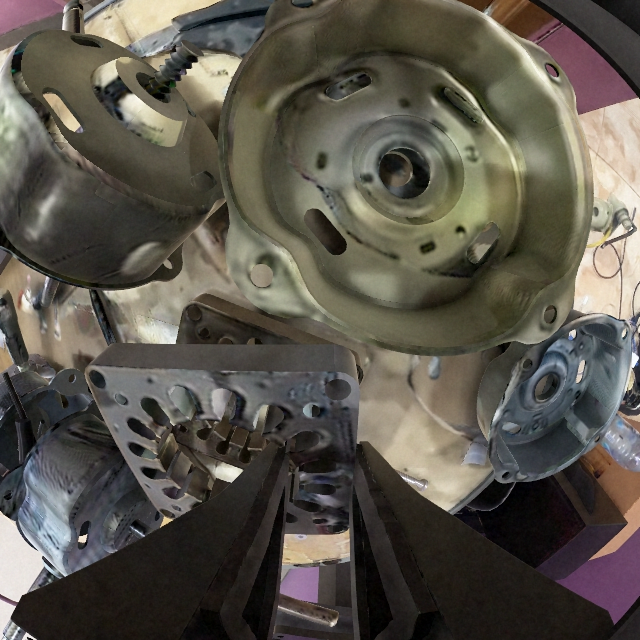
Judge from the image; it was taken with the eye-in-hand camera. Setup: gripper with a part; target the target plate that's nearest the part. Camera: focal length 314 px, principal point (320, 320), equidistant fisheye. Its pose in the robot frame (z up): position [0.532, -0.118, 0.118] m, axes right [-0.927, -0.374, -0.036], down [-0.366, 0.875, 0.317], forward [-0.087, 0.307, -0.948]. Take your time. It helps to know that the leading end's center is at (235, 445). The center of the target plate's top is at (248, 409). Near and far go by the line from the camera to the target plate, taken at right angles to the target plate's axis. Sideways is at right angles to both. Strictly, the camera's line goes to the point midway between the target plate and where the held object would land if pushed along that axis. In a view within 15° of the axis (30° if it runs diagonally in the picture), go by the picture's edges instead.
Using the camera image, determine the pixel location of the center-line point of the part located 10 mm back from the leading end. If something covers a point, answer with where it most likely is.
(228, 469)
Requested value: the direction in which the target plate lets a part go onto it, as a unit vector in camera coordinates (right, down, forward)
[0.04, -0.32, 0.95]
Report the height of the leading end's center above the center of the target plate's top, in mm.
31.2
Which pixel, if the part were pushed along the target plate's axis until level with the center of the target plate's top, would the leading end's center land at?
(255, 395)
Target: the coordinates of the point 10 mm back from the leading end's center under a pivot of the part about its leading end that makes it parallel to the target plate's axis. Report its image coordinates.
(227, 466)
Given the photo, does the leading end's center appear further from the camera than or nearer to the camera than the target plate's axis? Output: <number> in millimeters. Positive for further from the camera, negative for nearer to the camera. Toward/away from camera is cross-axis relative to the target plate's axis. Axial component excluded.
-8.1
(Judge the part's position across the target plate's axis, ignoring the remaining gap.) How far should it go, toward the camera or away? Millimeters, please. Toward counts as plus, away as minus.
-8.1 mm
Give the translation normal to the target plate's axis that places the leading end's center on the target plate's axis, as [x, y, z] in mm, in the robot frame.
[0.8, 8.1, 0.0]
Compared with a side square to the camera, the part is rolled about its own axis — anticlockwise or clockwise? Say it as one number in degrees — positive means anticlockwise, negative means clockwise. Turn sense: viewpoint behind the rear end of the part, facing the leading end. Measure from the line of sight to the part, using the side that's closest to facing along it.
22
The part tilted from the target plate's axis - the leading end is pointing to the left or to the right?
left
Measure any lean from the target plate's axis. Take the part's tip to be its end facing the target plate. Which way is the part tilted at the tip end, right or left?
Left
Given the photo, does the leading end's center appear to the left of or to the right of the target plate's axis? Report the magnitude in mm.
0.5 mm right
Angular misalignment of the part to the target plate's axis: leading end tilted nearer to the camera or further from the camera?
nearer
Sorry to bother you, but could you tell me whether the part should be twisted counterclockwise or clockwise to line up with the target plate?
Clockwise
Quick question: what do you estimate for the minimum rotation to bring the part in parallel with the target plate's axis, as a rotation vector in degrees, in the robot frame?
[5, 3, 0]
